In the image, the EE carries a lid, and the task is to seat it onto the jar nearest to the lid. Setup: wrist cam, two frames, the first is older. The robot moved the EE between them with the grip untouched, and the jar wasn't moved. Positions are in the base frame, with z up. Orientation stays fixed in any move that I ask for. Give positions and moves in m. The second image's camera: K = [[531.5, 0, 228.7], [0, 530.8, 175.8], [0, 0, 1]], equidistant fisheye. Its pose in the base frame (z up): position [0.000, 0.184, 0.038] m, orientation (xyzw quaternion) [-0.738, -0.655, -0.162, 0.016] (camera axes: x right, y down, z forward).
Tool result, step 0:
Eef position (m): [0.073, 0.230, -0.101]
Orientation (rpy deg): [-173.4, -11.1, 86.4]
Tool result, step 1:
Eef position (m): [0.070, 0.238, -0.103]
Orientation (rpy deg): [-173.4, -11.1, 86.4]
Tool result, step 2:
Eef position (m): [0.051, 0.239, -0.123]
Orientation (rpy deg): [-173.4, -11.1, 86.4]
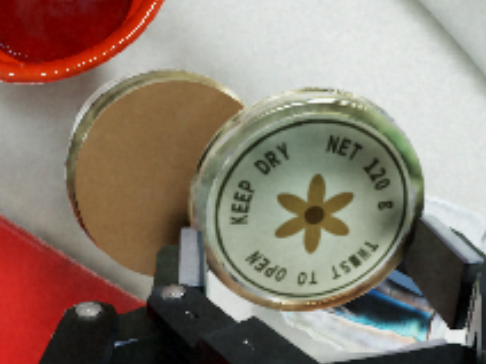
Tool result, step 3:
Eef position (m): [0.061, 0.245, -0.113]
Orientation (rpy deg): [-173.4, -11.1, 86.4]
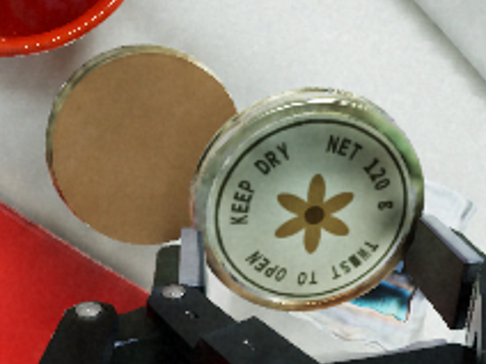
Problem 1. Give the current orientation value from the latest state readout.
[-173.4, -11.1, 86.4]
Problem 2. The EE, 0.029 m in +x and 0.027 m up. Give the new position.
[0.090, 0.245, -0.086]
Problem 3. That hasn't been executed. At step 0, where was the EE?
[0.073, 0.230, -0.101]
